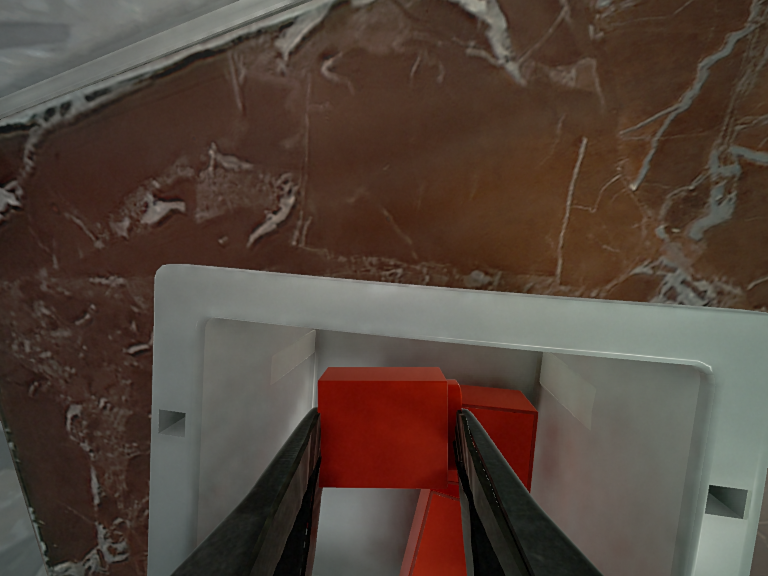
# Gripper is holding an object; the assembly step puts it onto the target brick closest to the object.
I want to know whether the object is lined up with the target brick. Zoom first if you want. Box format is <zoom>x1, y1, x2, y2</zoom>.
<zoom>200, 136, 640, 576</zoom>
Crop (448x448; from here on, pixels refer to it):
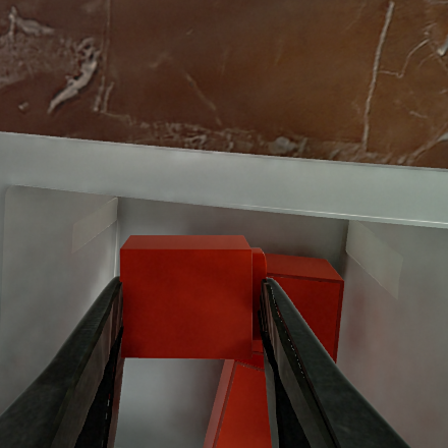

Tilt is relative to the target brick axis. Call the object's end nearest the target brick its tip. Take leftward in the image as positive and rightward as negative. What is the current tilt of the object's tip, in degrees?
5°

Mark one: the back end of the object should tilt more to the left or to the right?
left

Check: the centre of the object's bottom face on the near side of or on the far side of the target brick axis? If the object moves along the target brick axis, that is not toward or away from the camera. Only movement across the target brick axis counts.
near side

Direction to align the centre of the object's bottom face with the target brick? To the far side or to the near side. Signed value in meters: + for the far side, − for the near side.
0.0179

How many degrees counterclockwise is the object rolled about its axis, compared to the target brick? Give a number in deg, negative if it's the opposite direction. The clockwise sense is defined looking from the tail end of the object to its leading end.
4

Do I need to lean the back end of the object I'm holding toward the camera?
No.

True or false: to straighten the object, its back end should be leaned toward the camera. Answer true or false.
false

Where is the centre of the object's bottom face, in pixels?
[187, 281]

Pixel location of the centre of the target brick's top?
[271, 315]

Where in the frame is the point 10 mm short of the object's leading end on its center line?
[186, 295]

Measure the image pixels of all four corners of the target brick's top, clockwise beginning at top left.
[208, 265], [345, 280], [336, 366], [202, 348]

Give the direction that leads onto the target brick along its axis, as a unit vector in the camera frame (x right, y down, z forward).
[0.11, -0.07, 0.99]

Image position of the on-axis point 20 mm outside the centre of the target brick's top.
[282, 354]

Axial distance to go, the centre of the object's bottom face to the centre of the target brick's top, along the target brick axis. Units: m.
0.0103 m

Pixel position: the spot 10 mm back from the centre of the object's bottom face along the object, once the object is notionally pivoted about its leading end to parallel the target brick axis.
[183, 297]

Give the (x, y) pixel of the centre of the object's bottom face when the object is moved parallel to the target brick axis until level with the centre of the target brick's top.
[190, 268]

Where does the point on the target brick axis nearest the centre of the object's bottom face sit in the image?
[276, 333]
